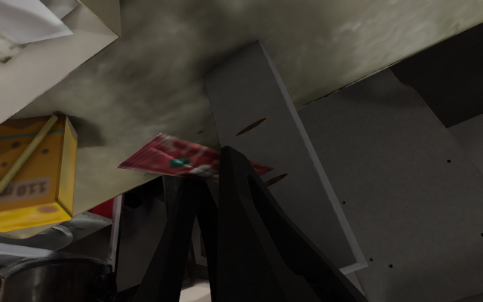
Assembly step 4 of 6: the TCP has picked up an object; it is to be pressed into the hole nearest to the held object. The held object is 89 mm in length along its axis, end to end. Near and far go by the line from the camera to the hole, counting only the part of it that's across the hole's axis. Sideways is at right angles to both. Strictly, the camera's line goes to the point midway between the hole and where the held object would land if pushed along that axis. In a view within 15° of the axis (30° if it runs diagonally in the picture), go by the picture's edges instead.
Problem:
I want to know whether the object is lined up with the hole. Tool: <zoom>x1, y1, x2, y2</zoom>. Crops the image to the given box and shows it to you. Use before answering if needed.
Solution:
<zoom>140, 50, 330, 240</zoom>
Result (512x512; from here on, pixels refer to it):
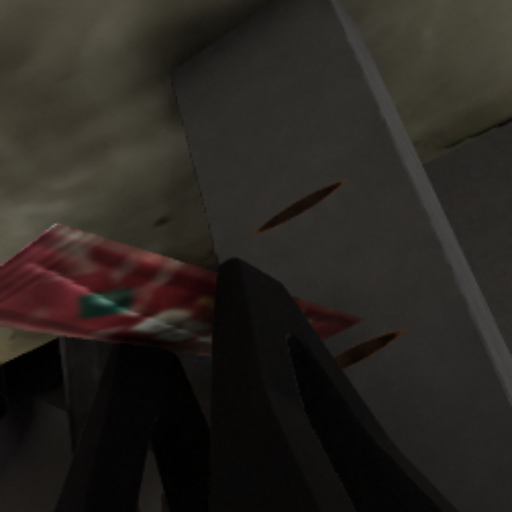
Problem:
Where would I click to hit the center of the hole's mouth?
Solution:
(349, 357)
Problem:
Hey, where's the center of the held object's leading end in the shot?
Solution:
(318, 342)
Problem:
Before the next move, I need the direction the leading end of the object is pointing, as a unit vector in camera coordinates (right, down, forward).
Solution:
[0.51, 0.18, 0.84]
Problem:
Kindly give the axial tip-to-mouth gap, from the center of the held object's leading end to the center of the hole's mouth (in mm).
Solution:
10 mm
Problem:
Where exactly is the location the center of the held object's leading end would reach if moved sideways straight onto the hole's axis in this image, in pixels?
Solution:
(329, 344)
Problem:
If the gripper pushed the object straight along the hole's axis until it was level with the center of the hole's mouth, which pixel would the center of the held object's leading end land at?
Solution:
(339, 355)
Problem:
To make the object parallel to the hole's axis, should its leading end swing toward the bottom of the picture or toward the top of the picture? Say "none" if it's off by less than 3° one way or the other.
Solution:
Down
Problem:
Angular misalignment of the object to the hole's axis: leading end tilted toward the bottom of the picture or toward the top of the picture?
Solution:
Up
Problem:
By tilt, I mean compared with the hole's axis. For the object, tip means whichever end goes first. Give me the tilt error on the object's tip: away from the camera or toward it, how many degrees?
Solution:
Away from the camera, 6.4°
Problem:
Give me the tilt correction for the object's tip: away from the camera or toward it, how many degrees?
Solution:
Toward the camera, 6.4°
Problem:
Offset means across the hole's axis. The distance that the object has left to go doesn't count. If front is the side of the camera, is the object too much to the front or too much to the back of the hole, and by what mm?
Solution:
Too much to the back, 3 mm.
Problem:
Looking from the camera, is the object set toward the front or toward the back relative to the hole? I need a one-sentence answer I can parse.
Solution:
It is set toward the back.
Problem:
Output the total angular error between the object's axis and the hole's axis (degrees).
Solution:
11.4°
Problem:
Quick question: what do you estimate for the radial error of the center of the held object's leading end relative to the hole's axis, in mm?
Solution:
3 mm
